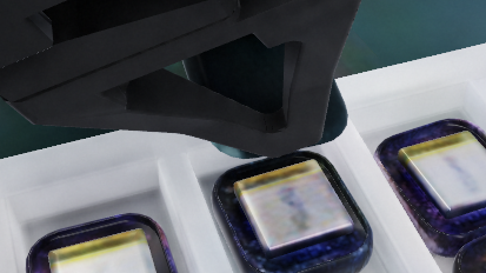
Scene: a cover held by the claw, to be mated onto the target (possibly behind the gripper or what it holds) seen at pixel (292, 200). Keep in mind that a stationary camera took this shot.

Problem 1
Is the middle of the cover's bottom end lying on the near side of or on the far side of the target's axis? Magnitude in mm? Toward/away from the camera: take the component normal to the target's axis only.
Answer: 13 mm to the far side
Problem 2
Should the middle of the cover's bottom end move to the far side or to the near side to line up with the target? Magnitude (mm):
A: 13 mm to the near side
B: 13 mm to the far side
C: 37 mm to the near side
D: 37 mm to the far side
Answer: A
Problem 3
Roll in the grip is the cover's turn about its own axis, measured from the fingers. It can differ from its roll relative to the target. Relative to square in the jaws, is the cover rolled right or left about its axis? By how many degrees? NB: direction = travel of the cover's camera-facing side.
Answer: 7.3° right
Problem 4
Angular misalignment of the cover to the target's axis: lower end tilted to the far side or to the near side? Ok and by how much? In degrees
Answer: 12.1° to the far side
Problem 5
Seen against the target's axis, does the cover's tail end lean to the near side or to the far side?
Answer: near side
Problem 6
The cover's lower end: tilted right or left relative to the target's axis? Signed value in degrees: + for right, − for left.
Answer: -6.1
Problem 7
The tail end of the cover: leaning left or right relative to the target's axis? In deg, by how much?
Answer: 6.1° right
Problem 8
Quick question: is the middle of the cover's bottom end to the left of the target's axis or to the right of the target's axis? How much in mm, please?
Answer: 7 mm left
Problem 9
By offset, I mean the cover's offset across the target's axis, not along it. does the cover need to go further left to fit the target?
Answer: no
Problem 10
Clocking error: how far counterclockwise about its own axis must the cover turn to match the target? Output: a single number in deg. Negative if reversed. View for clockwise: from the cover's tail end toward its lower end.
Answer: +3.1
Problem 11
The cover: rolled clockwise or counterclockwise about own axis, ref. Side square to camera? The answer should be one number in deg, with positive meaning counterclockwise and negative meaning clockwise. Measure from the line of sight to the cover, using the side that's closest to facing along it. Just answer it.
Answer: +21.8
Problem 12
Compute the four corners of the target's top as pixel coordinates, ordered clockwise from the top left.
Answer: (231, 180), (315, 156), (355, 222), (266, 250)
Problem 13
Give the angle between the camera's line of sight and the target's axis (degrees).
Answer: 43.6
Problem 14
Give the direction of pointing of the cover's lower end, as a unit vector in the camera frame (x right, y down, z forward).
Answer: [-0.12, 0.50, 0.86]
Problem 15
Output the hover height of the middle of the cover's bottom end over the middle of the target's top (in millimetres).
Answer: 32
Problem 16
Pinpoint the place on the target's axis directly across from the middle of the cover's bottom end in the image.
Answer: (290, 115)
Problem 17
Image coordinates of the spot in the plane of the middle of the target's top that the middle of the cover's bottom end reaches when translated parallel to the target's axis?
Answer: (267, 168)
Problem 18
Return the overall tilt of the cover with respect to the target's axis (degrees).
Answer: 13.6
